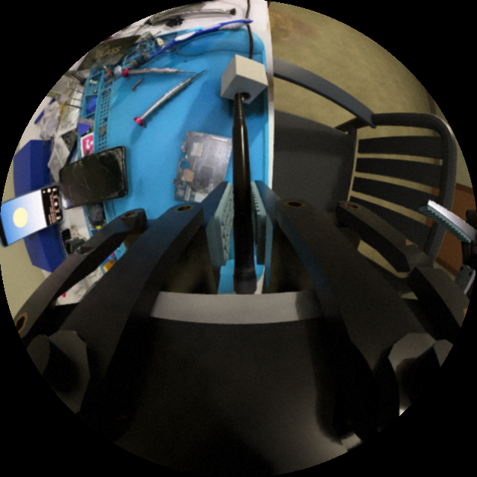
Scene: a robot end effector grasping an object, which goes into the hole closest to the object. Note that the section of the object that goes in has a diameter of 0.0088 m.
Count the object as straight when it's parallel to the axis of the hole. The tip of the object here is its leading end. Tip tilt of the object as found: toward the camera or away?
As found, the tip is tilted 4.2° away from the camera.
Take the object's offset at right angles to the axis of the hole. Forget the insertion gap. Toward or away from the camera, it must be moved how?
Away from the camera
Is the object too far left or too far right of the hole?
left
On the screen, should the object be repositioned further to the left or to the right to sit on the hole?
It should be repositioned further to the right.
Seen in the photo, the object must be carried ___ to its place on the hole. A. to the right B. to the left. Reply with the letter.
A
